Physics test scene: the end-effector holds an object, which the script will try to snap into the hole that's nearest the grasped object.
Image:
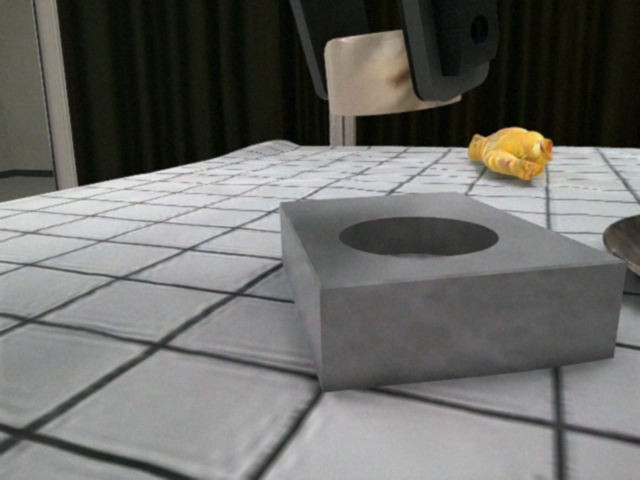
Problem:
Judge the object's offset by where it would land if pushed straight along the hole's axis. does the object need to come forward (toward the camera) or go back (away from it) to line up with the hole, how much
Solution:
forward, 21.4 mm
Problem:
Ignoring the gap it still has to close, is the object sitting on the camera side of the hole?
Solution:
No
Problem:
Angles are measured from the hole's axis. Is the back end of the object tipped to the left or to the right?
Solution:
left
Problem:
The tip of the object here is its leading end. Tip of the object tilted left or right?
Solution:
Right
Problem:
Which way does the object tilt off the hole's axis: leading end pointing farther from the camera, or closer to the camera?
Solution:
Farther
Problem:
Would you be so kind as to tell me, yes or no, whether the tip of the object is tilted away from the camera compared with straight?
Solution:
Yes
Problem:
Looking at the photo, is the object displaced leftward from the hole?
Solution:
Yes
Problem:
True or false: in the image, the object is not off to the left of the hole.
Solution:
False
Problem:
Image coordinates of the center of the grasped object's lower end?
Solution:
[394, 104]
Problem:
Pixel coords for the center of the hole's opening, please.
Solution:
[416, 234]
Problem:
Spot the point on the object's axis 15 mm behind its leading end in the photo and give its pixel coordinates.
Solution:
[390, 51]
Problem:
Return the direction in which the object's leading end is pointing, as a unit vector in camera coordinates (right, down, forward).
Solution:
[0.12, 0.93, 0.35]
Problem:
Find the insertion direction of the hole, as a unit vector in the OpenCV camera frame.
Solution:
[0.03, 0.96, 0.27]
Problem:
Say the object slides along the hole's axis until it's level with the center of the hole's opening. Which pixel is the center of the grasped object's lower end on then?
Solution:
[393, 216]
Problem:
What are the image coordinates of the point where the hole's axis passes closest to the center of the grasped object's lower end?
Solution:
[419, 105]
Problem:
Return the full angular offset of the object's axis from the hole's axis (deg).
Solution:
7
